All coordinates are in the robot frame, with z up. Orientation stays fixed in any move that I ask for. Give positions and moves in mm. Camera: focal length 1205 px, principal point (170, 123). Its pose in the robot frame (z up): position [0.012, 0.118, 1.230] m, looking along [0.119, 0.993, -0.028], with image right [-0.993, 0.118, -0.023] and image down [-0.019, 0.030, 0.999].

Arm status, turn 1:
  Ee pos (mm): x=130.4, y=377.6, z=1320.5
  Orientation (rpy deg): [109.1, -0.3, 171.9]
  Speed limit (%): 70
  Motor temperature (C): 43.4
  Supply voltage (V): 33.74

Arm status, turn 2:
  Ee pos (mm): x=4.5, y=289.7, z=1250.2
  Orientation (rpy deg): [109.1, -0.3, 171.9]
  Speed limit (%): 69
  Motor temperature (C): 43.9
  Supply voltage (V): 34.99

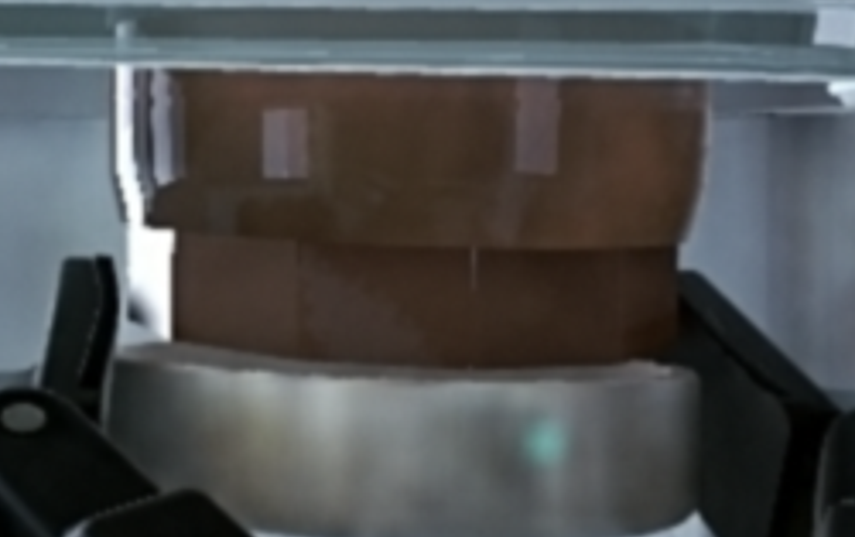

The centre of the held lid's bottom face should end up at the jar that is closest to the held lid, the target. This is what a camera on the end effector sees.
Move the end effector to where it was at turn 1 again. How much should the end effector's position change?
x=125.9, y=87.9, z=70.3

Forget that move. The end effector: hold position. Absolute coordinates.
x=4.5, y=289.7, z=1250.2
